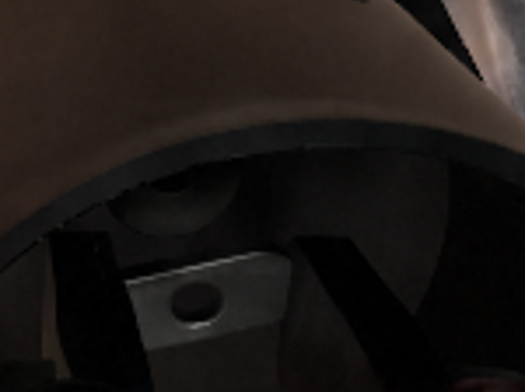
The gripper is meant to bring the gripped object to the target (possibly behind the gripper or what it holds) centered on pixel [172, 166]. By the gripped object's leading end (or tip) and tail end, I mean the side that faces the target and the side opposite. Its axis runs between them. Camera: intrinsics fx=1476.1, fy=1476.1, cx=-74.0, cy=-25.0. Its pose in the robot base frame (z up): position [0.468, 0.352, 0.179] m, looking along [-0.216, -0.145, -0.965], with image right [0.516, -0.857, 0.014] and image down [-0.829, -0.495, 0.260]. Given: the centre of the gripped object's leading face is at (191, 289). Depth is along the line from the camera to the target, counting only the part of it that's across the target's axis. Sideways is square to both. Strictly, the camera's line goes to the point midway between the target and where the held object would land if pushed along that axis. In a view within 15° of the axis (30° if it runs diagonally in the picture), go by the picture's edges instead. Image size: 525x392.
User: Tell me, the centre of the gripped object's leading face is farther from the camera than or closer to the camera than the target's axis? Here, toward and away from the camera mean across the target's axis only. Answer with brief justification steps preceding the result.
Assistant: Leading end at (191, 289), target at (172, 166)
Gap along the axis ≈ 21.0 mm
Pushed straight on, it lands at (160, 212)
Its miss has a component of 38.2 px farther from the camera
Scale that way ≈ 7.32 px/mm
Offset = 38.2 / 7.32 = 5.2 mm
Answer: farther
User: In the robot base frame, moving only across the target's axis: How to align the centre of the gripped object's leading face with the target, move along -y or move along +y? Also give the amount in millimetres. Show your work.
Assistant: Move right ≈ 3.7 mm, along [0.82, -0.58, 0.00]
Move farther from the camera ≈ -5.2 mm, along [-0.58, -0.82, 0.00]
y: 3.7 × -0.58 + -5.2 × -0.82 = 2.1 mm
Answer: 2.1 mm +y
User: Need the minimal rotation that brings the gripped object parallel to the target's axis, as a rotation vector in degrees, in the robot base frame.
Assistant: [-3, 6, 0]
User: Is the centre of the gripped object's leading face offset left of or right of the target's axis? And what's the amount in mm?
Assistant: 3.7 mm left
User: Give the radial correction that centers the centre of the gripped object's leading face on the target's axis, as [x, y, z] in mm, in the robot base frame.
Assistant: [6.0, 2.1, 0.0]
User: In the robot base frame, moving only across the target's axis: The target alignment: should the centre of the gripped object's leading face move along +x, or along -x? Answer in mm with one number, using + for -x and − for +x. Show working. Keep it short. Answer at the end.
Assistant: Move right ≈ 3.7 mm, along [0.82, -0.58, 0.00]
Move farther from the camera ≈ -5.2 mm, along [-0.58, -0.82, 0.00]
x: 3.7 × 0.82 + -5.2 × -0.58 = 6.0 mm
Answer: -6.0
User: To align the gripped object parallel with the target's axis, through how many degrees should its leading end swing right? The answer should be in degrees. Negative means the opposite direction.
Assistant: -3
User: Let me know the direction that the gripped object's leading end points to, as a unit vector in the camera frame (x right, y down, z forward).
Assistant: [0.00, -0.36, 0.93]
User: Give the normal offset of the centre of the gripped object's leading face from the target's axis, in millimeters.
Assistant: 6.4
